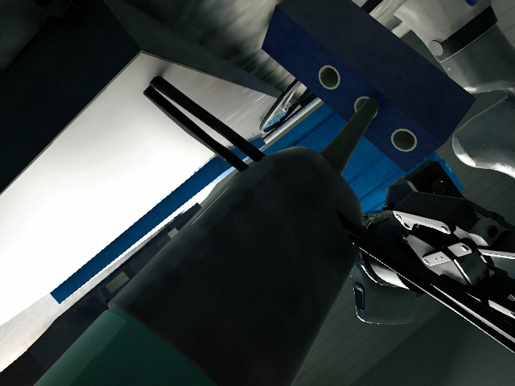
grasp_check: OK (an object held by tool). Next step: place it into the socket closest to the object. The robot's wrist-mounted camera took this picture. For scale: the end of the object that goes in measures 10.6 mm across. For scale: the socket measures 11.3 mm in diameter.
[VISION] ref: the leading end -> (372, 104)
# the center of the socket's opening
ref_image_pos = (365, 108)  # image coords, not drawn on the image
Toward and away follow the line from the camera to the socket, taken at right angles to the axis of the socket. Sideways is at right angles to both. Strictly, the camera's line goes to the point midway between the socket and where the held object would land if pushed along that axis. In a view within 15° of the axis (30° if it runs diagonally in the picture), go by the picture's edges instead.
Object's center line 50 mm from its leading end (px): (331, 161)
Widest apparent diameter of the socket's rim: 21 px
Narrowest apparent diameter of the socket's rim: 18 px
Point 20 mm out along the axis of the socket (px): (346, 125)
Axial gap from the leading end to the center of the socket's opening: 0.32 cm
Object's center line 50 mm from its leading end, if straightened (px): (318, 154)
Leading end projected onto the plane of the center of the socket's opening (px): (374, 101)

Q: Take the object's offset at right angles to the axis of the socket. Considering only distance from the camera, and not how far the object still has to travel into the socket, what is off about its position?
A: It is too close to the camera

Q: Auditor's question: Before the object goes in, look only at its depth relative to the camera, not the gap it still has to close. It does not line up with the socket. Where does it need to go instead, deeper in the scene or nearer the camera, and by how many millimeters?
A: Deeper in the scene, 6.7 mm

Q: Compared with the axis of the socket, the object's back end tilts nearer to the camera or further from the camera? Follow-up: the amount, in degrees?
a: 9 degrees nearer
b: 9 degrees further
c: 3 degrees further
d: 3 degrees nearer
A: d
